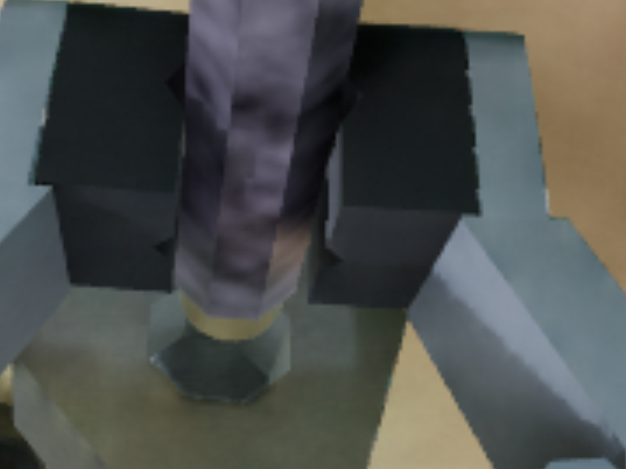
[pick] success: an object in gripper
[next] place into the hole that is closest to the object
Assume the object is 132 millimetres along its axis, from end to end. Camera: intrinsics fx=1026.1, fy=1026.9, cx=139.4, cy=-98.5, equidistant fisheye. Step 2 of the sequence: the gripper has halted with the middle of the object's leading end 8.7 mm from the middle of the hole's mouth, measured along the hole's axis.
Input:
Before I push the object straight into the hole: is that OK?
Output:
Not yet. Tilt the object's tail end 3° right and 5° to the far side, pivoting on its leading end. Then push it straight in.
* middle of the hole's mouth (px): [219, 337]
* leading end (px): [230, 299]
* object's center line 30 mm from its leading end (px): [259, 107]
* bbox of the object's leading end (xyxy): [179, 256, 281, 344]
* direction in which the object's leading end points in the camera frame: [0.00, 0.78, 0.63]
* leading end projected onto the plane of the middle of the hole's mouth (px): [218, 343]
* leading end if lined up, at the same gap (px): [232, 294]
